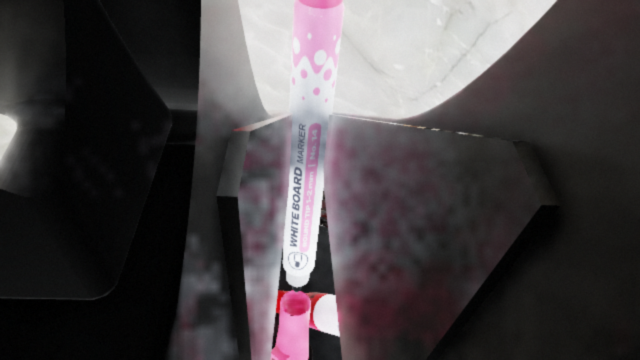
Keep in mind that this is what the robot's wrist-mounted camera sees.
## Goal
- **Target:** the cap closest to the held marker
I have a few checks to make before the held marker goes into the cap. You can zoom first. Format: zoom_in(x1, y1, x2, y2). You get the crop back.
zoom_in(260, 240, 370, 350)
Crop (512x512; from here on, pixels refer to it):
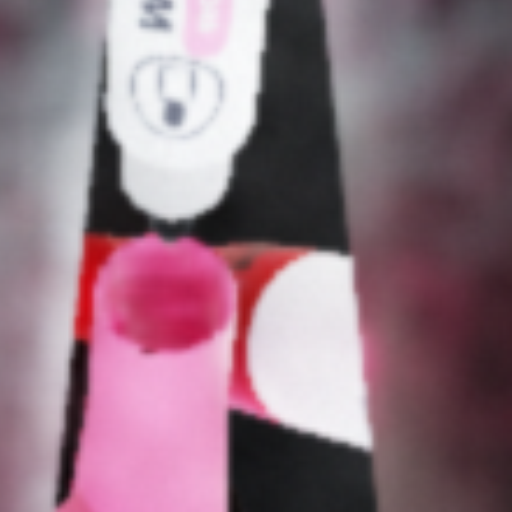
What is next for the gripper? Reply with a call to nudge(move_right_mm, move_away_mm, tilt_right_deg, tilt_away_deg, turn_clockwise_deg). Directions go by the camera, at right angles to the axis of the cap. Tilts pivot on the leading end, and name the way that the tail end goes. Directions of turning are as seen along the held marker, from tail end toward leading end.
nudge(0.1, -0.1, 0, 0, 0)
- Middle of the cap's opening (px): x=166, y=293
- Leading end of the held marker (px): x=169, y=239
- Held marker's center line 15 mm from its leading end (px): x=179, y=111
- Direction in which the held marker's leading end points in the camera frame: [-0.08, 0.73, 0.68]
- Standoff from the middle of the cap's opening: 6.9 mm
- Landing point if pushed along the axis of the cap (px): x=165, y=292
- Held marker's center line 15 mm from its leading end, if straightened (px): x=179, y=111
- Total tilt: 0°
